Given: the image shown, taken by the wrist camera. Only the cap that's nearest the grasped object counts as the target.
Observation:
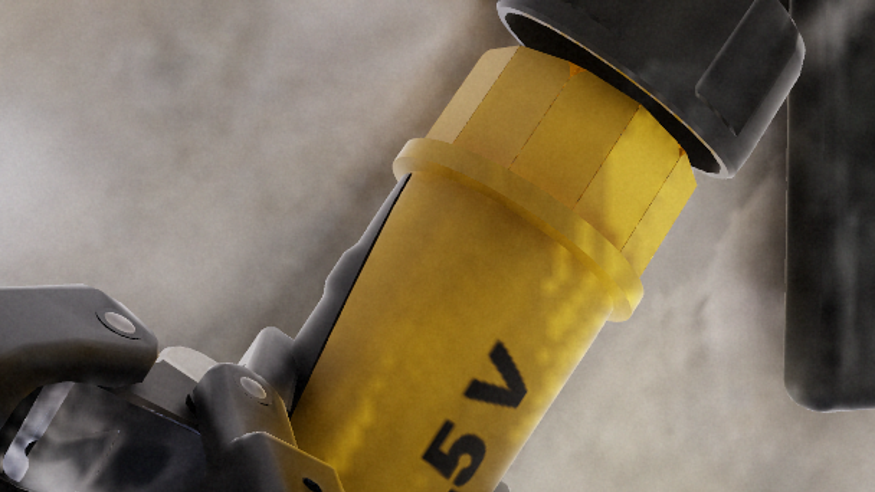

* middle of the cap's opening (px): (610, 94)
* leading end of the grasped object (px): (584, 128)
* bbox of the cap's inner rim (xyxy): [505, 12, 721, 172]
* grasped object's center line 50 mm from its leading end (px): (434, 355)
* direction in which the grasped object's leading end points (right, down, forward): [0.55, -0.82, 0.19]
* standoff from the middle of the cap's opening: 7.1 mm
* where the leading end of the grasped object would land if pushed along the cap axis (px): (607, 96)
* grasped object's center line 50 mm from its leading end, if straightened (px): (423, 345)
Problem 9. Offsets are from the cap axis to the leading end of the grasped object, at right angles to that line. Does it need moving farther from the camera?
No.
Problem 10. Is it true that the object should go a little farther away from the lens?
No
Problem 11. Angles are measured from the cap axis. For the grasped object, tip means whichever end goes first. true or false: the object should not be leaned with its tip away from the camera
true
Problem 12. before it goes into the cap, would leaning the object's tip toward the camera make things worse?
no
